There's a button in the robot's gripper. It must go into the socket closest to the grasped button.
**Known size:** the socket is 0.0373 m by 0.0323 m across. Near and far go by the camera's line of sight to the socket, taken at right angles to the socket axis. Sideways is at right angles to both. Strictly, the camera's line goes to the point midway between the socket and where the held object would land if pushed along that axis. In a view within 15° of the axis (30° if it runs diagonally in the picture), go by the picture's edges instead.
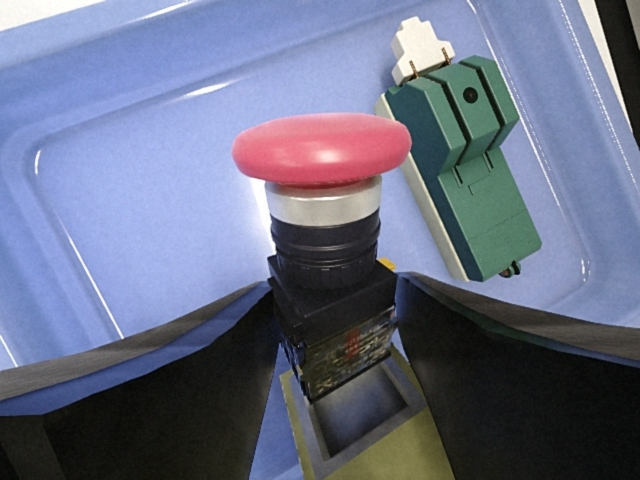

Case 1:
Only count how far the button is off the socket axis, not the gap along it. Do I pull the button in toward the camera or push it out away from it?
Pull it in toward the camera, 5 mm.
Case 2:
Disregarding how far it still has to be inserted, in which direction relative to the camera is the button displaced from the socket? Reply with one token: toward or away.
away
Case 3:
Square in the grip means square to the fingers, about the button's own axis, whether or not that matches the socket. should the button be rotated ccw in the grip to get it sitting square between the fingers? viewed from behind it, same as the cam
no
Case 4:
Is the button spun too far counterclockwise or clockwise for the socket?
Counterclockwise
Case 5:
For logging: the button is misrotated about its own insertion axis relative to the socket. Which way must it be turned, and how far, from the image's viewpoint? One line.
clockwise 7 degrees
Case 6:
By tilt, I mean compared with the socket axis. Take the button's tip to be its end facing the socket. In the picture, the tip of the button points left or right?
left
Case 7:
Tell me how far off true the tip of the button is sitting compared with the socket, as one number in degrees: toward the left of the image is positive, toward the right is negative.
15°
